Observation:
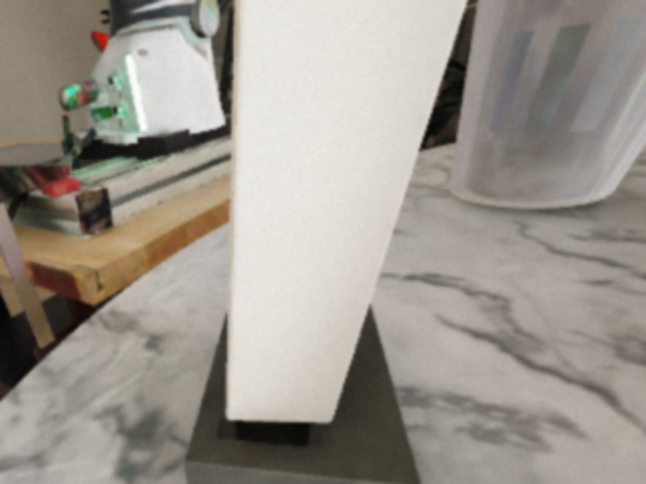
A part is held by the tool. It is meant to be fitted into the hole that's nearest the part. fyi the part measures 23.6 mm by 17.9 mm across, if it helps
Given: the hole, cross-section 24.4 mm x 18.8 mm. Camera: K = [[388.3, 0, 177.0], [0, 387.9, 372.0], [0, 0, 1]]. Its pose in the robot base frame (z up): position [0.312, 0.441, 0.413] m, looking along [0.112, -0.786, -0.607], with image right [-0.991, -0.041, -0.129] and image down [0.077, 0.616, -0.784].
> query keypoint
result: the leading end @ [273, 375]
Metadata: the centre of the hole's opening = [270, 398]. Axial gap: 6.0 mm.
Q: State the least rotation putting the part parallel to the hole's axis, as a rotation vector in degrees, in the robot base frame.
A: [7, 3, 0]
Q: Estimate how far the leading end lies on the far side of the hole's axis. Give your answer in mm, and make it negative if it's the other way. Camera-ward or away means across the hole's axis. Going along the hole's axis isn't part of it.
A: -0.1
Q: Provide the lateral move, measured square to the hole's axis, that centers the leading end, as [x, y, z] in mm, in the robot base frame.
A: [0.3, -0.2, 0.0]
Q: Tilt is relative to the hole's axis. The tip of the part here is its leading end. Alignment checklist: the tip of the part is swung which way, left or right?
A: left
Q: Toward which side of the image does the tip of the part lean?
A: Left
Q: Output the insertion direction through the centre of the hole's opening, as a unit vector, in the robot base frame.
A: [0.00, 0.00, -1.00]
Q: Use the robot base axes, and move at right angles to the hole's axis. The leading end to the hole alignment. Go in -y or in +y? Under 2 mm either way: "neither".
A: neither
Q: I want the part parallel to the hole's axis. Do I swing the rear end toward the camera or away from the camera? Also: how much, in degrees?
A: Away, 6°
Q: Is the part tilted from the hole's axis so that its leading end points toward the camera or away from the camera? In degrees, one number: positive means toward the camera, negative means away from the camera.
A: -6
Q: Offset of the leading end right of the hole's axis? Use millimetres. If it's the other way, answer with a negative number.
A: 0.4
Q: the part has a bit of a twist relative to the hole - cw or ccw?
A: ccw
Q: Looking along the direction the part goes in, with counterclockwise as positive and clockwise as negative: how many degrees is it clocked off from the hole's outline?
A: 7°
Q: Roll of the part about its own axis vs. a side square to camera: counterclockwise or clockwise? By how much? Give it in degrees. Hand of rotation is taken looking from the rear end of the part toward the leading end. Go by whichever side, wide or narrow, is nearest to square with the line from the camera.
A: Counterclockwise, 10°
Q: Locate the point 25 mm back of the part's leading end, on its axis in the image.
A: [289, 258]
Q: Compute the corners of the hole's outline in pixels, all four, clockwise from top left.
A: [232, 360], [317, 364], [322, 448], [215, 438]
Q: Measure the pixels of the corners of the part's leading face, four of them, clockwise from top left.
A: [227, 337], [311, 337], [332, 425], [226, 422]
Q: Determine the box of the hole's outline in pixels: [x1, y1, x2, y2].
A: [215, 360, 322, 448]
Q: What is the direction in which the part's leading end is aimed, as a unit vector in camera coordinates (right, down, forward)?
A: [0.08, 0.71, 0.70]
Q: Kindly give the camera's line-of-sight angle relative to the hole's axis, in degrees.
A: 48°
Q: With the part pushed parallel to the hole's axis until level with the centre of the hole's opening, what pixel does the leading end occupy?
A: [272, 398]
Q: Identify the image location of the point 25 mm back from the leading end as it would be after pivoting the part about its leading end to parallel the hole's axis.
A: [276, 251]
